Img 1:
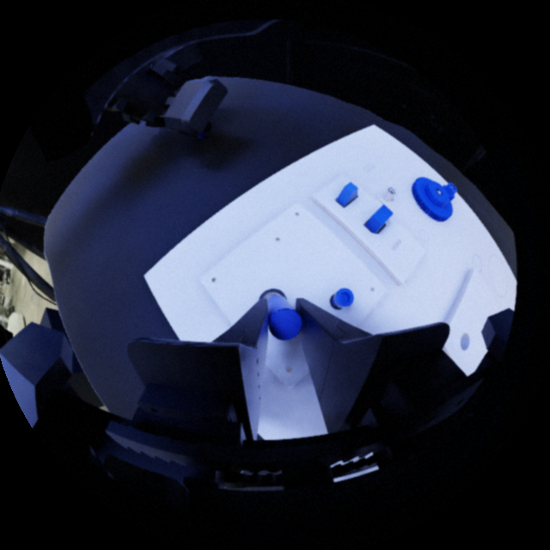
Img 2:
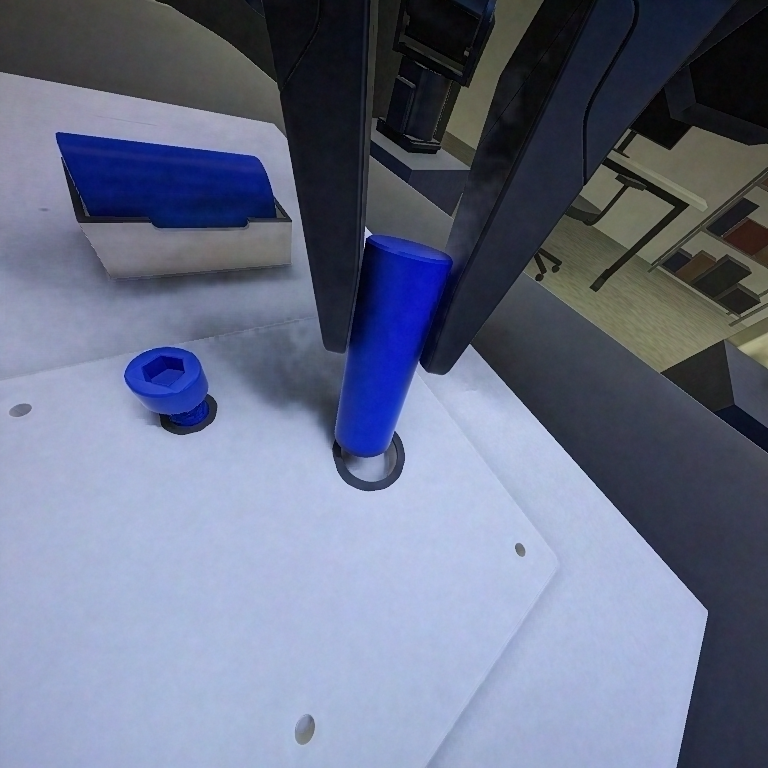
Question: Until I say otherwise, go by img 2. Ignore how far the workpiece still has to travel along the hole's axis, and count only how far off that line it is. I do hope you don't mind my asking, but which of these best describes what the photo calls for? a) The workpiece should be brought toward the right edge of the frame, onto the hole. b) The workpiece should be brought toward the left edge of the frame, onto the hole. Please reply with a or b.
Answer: a
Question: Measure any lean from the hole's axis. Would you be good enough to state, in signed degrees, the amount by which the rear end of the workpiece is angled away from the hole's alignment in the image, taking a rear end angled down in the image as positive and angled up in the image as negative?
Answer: -18°
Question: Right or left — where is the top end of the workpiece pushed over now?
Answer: It is pushed over to the left.
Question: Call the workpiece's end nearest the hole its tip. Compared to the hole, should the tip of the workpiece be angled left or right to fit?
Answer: Left.
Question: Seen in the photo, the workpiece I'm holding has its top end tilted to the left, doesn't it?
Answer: Yes
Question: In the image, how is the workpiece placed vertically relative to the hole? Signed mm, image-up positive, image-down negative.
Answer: +3 mm
